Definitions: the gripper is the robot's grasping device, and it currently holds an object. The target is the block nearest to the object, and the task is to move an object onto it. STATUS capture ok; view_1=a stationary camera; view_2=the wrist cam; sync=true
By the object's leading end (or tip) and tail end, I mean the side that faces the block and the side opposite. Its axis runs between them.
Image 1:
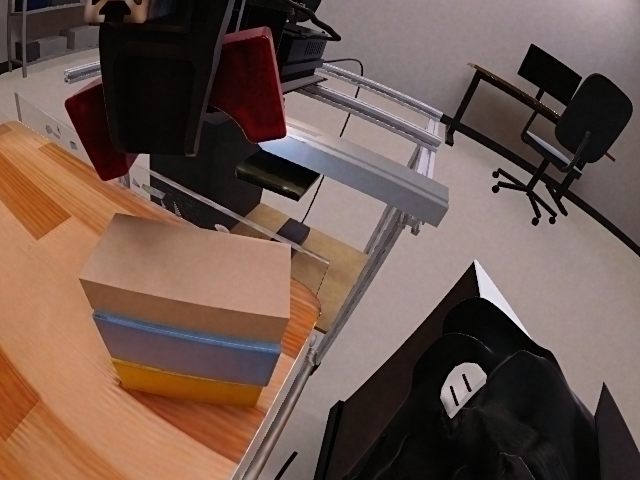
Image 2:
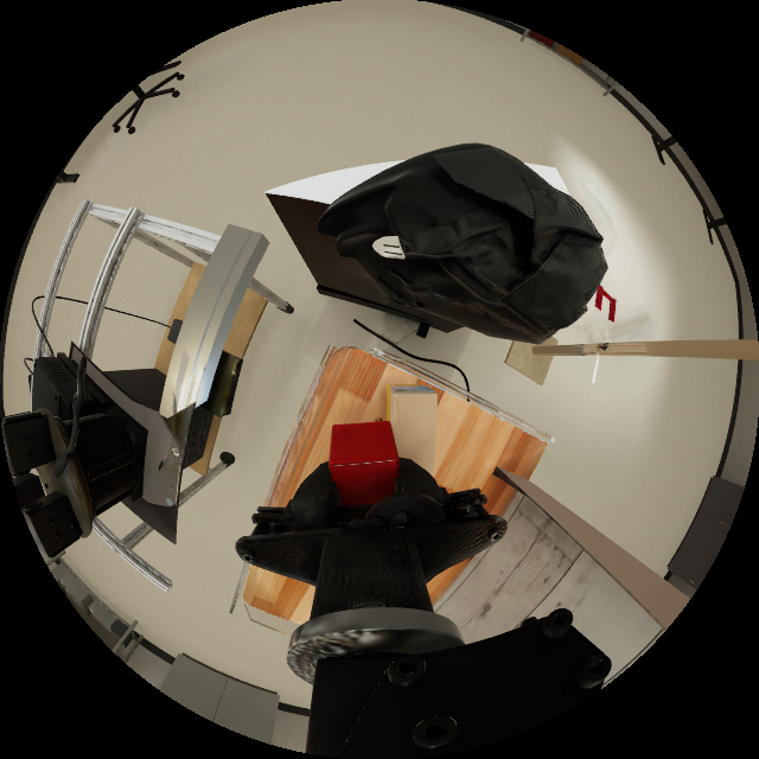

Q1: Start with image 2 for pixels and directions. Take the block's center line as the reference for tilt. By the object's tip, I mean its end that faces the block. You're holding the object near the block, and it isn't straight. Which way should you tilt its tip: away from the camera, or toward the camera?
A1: away
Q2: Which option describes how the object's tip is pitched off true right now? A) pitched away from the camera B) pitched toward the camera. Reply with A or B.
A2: B
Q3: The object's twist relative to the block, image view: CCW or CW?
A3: CCW
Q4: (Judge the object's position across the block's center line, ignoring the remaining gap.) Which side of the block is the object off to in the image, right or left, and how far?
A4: Left, 33.2 mm
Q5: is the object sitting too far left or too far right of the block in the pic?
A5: too far left
